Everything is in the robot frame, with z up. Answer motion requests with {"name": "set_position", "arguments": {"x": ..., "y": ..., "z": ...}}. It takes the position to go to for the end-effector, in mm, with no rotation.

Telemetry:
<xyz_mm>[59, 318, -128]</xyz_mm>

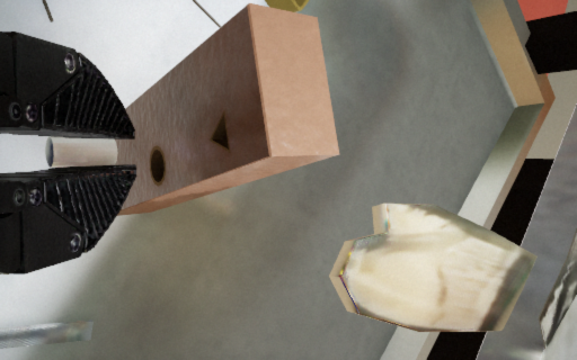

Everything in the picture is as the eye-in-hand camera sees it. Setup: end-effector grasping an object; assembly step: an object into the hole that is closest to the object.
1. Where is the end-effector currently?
[59, 318, -128]
